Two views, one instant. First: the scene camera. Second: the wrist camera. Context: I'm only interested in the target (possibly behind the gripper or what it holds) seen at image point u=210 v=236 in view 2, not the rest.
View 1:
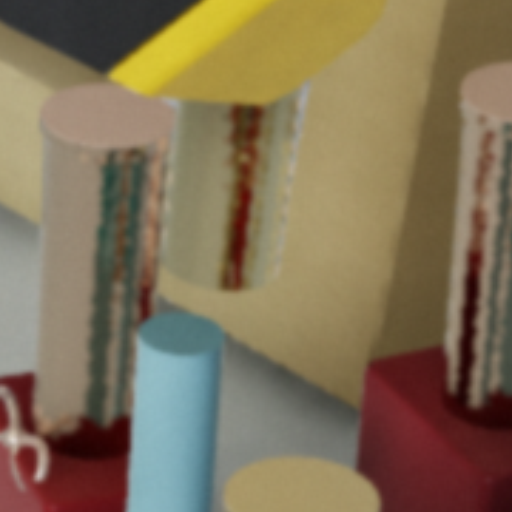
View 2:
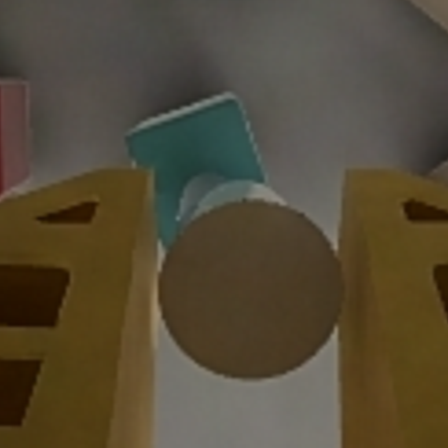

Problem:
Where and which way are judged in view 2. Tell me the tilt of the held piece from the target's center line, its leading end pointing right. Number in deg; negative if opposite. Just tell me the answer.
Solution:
1.0

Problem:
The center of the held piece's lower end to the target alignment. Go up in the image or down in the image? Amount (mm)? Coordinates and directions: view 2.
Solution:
2.3 mm down

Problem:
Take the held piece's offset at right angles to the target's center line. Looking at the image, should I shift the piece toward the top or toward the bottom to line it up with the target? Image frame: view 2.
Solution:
Shift it toward the bottom of the image.

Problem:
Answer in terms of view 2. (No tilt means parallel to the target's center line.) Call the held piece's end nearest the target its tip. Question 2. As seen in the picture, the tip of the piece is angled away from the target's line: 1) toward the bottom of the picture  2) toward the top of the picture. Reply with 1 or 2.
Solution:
1
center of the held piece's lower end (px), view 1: [220, 263]
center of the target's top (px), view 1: [181, 333]
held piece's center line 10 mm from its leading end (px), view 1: [230, 178]
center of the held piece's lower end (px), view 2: [241, 231]
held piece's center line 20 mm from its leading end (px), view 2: [245, 251]
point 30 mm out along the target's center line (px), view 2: [210, 282]
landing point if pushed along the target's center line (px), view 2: [239, 218]
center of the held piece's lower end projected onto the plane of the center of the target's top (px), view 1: [213, 349]

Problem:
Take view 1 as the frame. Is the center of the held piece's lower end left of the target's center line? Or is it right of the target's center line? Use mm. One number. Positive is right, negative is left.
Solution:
3.5

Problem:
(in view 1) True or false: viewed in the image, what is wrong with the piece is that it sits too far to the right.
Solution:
True
